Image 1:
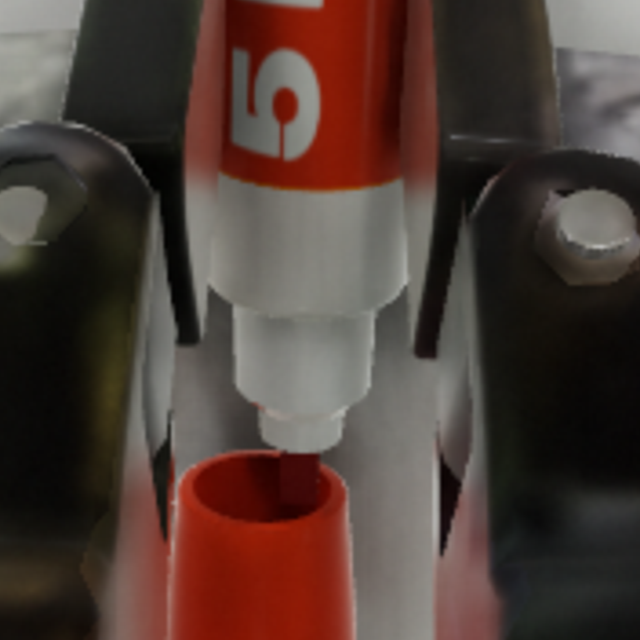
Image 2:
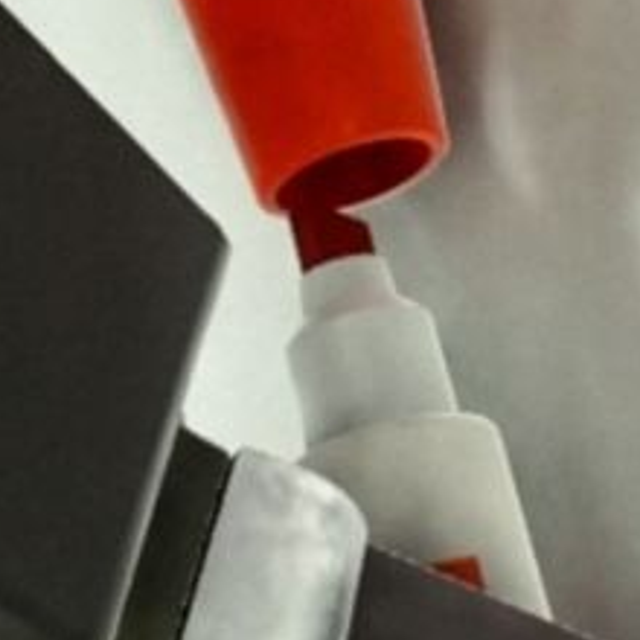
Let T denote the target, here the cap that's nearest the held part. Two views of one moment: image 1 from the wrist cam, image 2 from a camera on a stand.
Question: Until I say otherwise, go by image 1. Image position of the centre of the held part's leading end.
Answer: (299, 494)
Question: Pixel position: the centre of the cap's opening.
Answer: (262, 487)
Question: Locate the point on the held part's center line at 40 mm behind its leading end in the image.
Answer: (313, 44)
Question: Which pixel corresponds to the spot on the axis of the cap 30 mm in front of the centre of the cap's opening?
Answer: (268, 163)
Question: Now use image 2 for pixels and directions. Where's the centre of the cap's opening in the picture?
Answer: (352, 176)
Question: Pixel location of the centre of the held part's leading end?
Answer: (313, 206)
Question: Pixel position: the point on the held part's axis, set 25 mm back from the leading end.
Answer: (390, 515)
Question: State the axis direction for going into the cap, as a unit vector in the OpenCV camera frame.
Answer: [-0.23, -0.95, 0.19]
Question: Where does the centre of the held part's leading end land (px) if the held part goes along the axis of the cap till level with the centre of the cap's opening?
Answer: (311, 198)
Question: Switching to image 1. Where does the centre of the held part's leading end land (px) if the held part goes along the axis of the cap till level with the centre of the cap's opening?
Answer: (298, 500)
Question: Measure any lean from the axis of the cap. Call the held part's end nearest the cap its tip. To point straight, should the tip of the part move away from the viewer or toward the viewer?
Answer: toward
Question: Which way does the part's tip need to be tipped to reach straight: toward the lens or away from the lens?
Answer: Toward the lens, by 2°.
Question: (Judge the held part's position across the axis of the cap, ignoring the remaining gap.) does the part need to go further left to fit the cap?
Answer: yes
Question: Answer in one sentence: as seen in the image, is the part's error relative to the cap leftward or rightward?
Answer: Its error is rightward.
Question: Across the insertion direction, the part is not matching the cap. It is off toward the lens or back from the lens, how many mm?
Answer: Toward the lens, 2 mm.
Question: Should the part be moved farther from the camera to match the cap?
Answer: Yes
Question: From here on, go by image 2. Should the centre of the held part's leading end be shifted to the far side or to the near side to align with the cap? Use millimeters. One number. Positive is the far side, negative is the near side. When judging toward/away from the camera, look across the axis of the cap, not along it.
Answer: -2
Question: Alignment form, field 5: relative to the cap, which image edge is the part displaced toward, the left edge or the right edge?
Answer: Left edge
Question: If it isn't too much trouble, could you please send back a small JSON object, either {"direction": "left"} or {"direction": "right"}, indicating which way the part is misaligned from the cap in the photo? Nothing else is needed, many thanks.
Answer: {"direction": "left"}
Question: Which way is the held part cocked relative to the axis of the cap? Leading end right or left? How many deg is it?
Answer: Right, 2 degrees
